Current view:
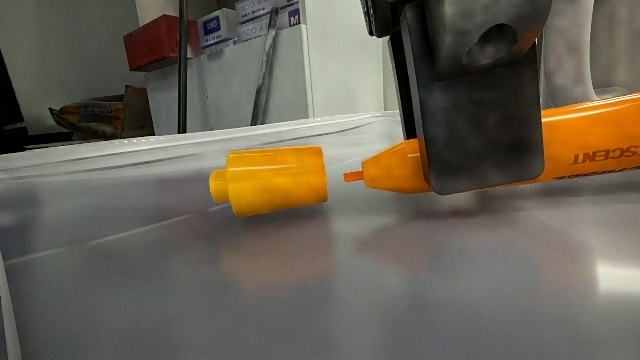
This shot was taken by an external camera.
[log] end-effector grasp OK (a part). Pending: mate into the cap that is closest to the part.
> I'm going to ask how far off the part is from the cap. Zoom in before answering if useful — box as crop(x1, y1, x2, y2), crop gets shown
crop(290, 110, 450, 270)
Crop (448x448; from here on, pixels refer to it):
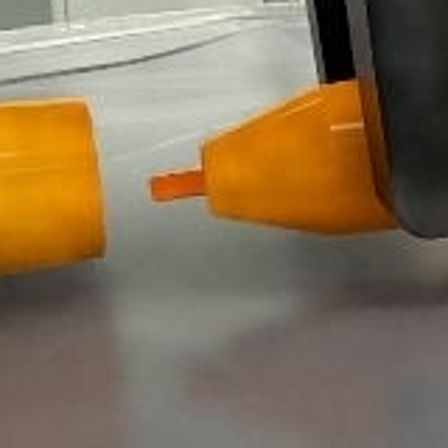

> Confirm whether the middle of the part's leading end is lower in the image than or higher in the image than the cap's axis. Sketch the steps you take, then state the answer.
Leading end at (151, 189), cap at (94, 177)
Gap along the axis ≈ 4.9 mm
Pushed straight in, it lands at (100, 195)
Its miss has a component of 18.7 px down in the image
Scale that way ≈ 10.32 px/mm
Offset = 18.7 / 10.32 = 1.8 mm
So: lower

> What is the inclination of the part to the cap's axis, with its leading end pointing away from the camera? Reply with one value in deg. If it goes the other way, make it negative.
12

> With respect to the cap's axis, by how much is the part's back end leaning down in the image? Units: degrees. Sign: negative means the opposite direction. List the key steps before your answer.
Leading end at (151, 189)
10 mm back along its center line: (258, 172)
If it were straight, that would be at (255, 176)
The difference has a component of 3.6 px up in the image
At about 10.68 px/mm, that's 3.6 / 10.68 = 0.3 mm
Its back end leans asin(0.3 / 10) = 2° that way, so its leading end points down in the image
So: -2

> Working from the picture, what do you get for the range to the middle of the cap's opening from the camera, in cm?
8.5 cm

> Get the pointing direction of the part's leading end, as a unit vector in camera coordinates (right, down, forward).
[-0.98, 0.15, 0.15]

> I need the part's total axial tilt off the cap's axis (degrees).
12 deg
